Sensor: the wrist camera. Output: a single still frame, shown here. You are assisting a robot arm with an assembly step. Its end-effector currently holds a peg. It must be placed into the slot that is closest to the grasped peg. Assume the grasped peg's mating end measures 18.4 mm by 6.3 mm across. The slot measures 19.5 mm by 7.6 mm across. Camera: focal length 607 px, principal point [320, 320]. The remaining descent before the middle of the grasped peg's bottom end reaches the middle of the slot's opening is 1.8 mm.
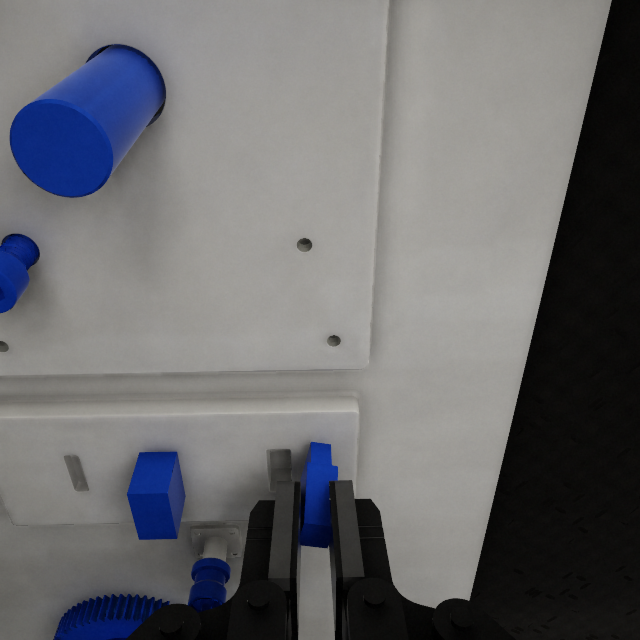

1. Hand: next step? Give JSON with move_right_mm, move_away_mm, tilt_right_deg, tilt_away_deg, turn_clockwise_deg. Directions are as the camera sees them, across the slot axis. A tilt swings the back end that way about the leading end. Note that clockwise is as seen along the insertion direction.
{"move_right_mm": -11.2, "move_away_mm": 5.4, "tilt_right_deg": 1, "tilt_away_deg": 0, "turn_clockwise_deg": -12}

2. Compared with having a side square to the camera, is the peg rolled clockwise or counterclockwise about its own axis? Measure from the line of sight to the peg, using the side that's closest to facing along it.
Clockwise

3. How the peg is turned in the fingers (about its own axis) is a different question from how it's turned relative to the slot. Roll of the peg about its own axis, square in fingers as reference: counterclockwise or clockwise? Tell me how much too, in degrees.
Clockwise, 11.6 degrees

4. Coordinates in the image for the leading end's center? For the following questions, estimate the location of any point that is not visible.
[315, 463]

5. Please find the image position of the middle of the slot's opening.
[279, 471]

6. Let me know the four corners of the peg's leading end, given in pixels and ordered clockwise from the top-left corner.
[310, 441], [331, 444], [318, 484], [299, 482]

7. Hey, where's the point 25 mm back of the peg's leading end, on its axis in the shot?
[315, 530]

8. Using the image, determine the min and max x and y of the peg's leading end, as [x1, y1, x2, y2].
[299, 441, 331, 484]

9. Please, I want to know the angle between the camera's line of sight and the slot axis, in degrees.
48.0 degrees

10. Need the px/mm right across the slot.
3.1

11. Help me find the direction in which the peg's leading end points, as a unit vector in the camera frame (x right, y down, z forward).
[-0.02, -0.55, 0.83]

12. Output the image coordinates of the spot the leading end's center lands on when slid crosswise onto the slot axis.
[279, 475]

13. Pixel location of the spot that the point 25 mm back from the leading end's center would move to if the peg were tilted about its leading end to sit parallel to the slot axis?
[316, 531]

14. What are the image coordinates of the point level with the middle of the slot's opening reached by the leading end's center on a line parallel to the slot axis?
[314, 459]
